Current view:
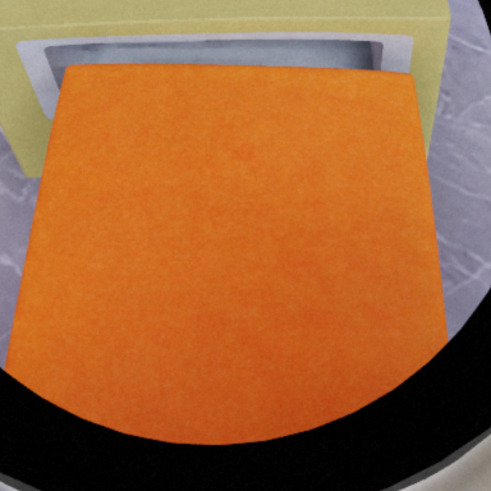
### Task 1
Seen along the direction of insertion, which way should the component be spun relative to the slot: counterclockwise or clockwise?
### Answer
It should be spun counterclockwise.

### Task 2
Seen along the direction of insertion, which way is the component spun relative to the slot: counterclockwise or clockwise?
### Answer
It's spun clockwise.

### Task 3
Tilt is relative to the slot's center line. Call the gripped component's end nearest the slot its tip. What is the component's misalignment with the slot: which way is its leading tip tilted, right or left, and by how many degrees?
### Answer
Left, 2 degrees

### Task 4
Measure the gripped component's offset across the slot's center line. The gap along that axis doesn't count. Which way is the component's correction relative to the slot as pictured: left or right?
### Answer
Left

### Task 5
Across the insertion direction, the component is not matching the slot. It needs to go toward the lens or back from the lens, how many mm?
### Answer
Back from the lens, 0.7 mm.
